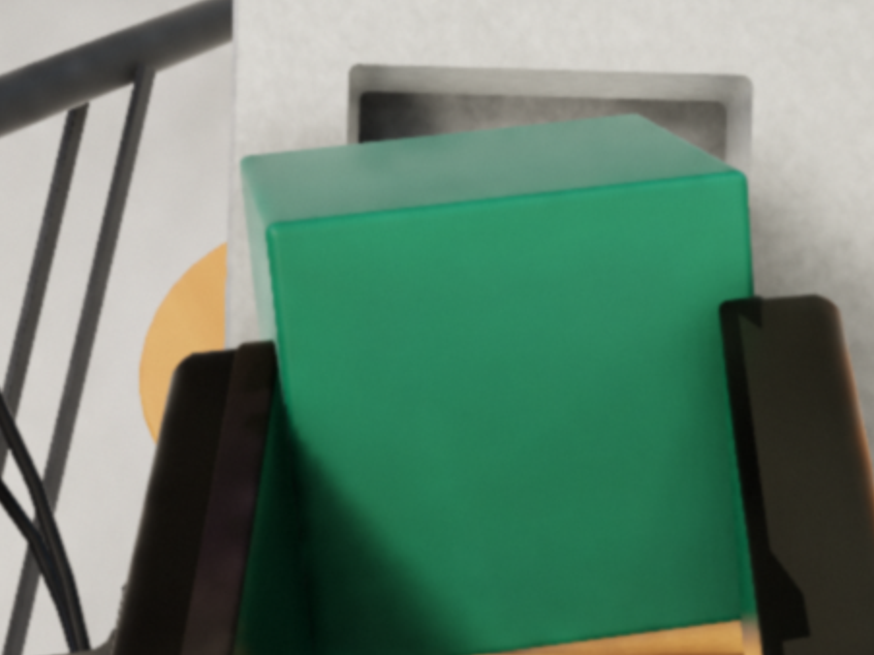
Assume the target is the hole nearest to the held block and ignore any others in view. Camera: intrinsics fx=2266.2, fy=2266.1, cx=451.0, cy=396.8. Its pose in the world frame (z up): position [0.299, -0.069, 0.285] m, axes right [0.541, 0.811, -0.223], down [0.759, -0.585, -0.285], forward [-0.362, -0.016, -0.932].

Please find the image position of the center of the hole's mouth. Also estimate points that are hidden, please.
(545, 268)
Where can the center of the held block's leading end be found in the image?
(459, 327)
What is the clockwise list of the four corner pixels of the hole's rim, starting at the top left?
(348, 63), (754, 75), (742, 472), (337, 460)
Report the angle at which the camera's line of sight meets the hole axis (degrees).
3
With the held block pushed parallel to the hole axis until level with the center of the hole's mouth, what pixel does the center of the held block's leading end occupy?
(460, 328)
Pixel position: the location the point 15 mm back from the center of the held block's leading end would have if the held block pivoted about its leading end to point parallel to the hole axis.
(458, 324)
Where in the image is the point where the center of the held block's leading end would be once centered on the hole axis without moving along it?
(548, 265)
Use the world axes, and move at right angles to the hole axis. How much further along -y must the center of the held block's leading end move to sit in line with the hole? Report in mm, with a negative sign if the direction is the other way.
-8.0
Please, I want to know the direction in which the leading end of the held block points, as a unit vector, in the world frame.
[-0.60, 0.01, -0.80]
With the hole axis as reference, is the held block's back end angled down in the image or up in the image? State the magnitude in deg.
13° down
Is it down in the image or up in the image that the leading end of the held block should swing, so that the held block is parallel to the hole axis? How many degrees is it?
13° down
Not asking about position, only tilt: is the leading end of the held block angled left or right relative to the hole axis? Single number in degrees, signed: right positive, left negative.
-8
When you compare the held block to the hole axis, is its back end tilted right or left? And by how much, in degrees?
8° right
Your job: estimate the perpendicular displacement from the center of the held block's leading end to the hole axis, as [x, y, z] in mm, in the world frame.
[0.1, 8.0, 0.0]
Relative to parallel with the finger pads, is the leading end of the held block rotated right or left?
Left
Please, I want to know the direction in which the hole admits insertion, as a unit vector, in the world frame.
[-0.37, 0.00, -0.93]
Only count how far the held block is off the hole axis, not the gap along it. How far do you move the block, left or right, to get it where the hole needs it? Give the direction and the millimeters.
6.6 mm right
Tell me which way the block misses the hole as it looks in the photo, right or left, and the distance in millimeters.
Left, 6.6 millimeters
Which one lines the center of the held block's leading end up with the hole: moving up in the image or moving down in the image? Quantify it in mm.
4.6 mm up
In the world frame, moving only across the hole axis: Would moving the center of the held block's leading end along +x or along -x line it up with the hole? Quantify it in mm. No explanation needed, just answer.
0.1 mm +x
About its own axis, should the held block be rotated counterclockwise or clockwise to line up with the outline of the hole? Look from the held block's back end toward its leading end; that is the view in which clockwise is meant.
Clockwise
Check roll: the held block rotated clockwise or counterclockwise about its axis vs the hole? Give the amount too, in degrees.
8° counterclockwise
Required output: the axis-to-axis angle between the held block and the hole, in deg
15
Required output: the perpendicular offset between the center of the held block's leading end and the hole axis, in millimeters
8.0
